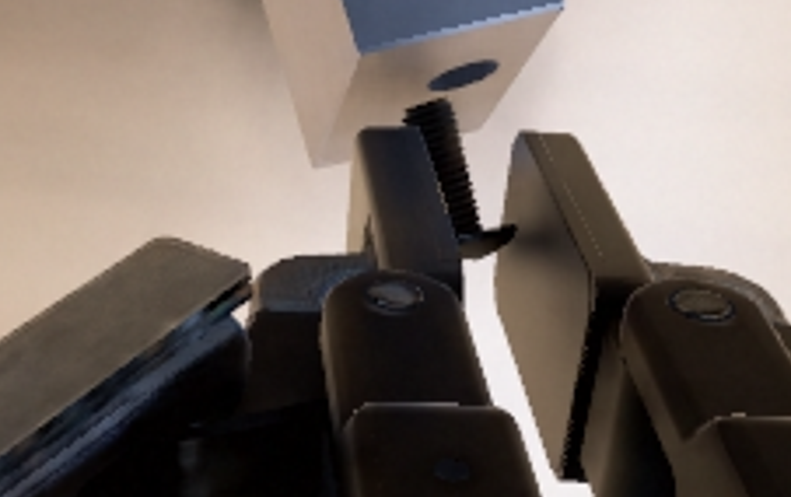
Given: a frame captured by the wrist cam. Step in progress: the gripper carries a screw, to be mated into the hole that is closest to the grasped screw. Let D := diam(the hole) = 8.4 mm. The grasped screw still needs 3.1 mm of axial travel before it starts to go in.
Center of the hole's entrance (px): x=463, y=76
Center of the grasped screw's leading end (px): x=424, y=102
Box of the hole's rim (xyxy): [427, 60, 499, 91]
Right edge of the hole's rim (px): x=499, y=64
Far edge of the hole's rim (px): x=466, y=86
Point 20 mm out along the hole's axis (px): x=516, y=238
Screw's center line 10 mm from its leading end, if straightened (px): x=451, y=185
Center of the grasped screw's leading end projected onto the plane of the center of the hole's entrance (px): x=416, y=77

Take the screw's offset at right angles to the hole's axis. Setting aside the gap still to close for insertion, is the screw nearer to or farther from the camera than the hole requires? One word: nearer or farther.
nearer

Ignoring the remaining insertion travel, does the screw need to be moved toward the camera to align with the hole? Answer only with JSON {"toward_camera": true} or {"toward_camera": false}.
{"toward_camera": false}

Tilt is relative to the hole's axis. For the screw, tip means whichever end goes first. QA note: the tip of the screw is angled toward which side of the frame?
Right

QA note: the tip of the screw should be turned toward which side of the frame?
Left

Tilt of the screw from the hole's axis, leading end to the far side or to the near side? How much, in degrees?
12.3° to the near side
